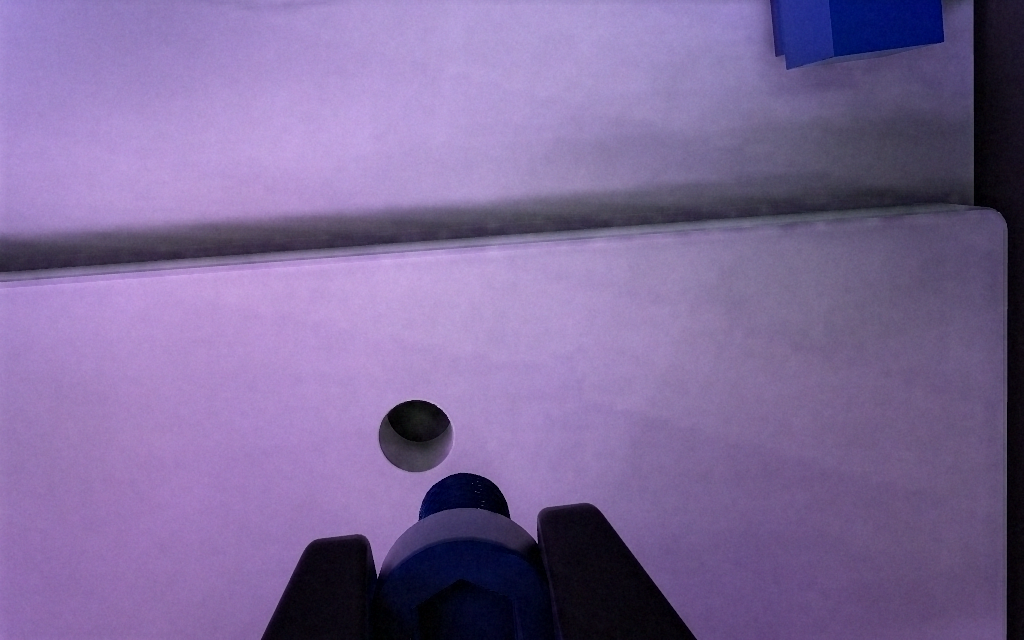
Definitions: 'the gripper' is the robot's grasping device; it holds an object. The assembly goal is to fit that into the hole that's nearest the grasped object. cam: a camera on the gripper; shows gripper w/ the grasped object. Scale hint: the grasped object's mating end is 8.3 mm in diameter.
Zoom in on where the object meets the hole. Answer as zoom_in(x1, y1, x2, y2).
zoom_in(250, 220, 670, 640)
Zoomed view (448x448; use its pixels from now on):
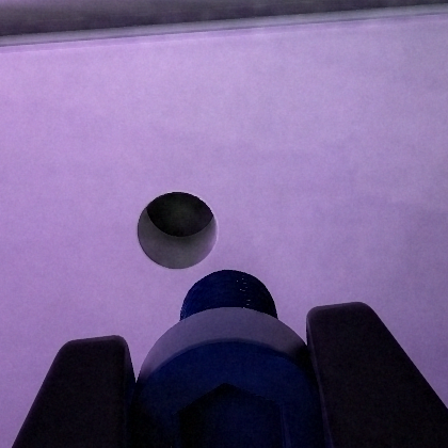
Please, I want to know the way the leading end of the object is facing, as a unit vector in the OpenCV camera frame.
[-0.04, -0.08, 1.00]
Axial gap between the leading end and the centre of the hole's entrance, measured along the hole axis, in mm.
Unclear when looking along the axis: probably 26 to 40 mm. A side view would settle it.
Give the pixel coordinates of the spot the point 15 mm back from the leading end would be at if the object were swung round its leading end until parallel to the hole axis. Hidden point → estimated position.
[231, 383]
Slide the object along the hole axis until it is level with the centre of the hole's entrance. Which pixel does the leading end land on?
[225, 217]
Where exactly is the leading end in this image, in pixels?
[228, 315]
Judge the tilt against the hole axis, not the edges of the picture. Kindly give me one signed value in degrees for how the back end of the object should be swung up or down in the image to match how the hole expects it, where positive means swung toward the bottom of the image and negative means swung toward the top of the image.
+4°
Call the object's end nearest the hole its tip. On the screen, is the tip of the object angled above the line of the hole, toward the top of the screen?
No
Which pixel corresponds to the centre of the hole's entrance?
[177, 230]
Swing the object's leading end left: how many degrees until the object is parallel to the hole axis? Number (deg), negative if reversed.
+1
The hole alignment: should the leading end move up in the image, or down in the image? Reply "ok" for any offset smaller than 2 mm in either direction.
ok
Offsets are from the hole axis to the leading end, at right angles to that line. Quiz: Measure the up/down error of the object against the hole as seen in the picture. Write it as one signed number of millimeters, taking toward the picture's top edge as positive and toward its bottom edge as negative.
+1 mm
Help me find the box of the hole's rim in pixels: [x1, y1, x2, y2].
[138, 192, 216, 268]
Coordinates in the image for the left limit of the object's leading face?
[180, 315]
